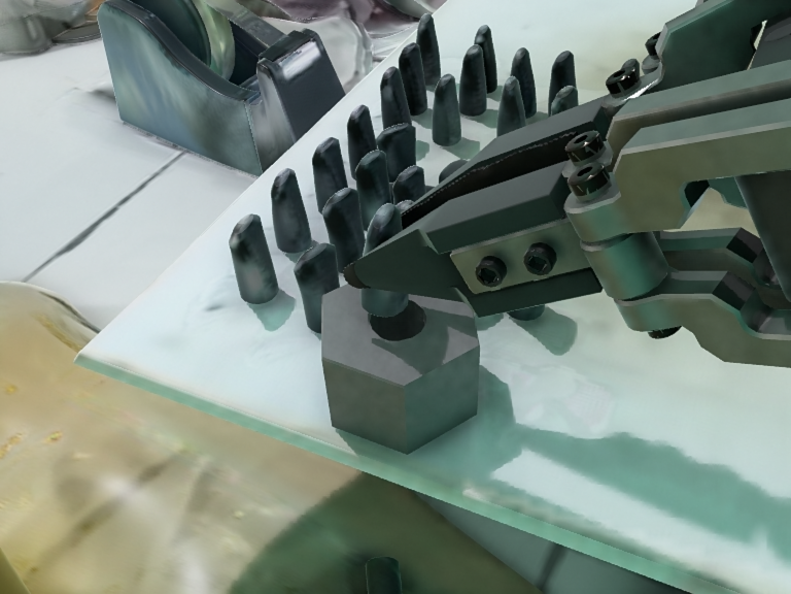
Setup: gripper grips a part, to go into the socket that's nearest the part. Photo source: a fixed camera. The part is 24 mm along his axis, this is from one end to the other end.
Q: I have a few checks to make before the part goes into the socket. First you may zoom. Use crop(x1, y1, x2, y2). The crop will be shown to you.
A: crop(300, 150, 520, 370)
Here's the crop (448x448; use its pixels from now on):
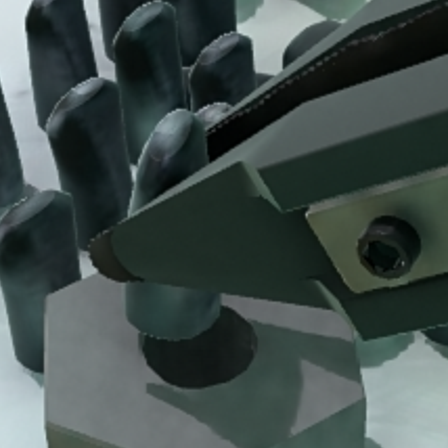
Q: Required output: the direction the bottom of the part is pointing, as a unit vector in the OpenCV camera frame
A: [-0.01, 0.75, 0.66]
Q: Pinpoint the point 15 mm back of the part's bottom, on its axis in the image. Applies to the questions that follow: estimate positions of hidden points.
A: [172, 206]
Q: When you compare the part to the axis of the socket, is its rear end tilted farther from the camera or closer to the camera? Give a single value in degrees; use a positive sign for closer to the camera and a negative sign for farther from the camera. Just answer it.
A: -2
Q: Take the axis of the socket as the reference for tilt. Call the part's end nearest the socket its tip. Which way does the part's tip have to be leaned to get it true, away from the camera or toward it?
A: Away
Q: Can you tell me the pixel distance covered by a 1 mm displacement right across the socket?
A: 8.8
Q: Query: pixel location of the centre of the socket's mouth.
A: [199, 344]
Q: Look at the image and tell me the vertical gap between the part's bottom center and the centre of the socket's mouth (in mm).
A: 2.7
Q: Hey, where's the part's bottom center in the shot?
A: [172, 309]
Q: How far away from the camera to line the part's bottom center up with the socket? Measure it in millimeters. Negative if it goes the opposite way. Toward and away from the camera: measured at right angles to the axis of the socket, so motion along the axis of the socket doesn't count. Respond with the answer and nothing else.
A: -3.2
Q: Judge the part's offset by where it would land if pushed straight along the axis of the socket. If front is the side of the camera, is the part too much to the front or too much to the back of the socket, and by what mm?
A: Too much to the back, 3.2 mm.
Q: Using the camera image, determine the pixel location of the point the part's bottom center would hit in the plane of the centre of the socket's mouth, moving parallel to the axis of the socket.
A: [173, 326]
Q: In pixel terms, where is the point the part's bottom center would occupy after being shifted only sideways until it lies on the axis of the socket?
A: [198, 327]
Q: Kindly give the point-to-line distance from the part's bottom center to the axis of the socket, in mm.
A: 4.3
